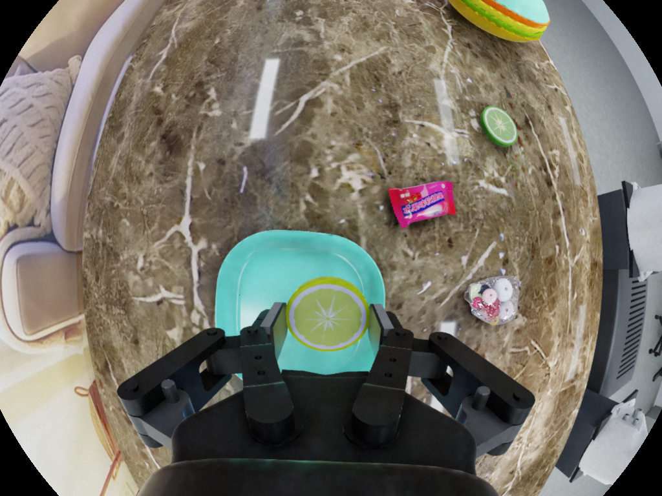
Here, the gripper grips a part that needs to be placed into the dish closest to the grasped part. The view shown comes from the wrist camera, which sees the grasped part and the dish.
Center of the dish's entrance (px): [295, 319]
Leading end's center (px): [327, 312]
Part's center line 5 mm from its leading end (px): [327, 316]
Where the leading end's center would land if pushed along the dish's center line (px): [328, 305]
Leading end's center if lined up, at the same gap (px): [290, 328]

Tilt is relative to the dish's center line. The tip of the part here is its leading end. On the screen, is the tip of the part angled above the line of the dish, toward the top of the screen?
Yes

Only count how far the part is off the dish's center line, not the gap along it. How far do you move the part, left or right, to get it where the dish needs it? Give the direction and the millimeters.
24.4 mm left

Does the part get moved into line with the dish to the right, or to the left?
left

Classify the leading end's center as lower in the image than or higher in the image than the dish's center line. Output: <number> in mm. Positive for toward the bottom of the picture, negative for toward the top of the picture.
-11.2

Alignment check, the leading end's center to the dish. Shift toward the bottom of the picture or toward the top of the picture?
Down
